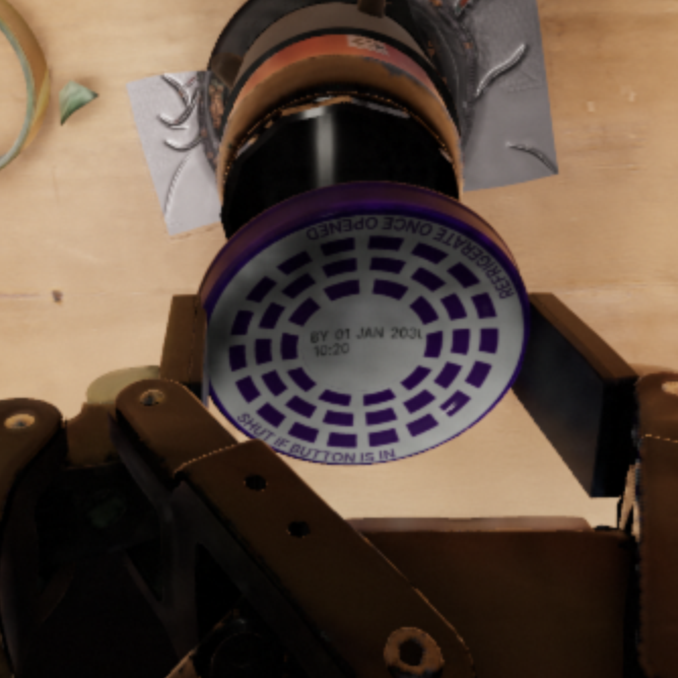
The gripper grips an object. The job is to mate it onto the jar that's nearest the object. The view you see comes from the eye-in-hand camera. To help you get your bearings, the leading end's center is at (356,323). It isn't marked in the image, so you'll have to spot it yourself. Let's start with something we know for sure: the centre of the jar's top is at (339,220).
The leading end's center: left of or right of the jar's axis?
Right

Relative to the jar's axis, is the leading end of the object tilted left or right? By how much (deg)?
6.0° left

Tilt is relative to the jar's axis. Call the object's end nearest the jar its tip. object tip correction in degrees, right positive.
6.0

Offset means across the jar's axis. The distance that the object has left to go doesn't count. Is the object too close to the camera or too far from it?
Too far

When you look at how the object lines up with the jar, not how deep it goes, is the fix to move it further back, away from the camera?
No

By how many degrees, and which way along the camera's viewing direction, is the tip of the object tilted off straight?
10.7° toward the camera

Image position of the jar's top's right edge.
(464,211)

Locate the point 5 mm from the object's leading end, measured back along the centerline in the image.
(360,339)

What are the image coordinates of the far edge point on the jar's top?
(347,327)

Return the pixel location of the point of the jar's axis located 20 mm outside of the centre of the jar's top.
(341,252)

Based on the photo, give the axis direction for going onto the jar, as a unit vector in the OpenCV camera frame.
[0.13, -0.33, 0.94]

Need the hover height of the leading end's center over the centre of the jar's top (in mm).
40.7

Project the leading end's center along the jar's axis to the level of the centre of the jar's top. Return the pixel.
(349,245)
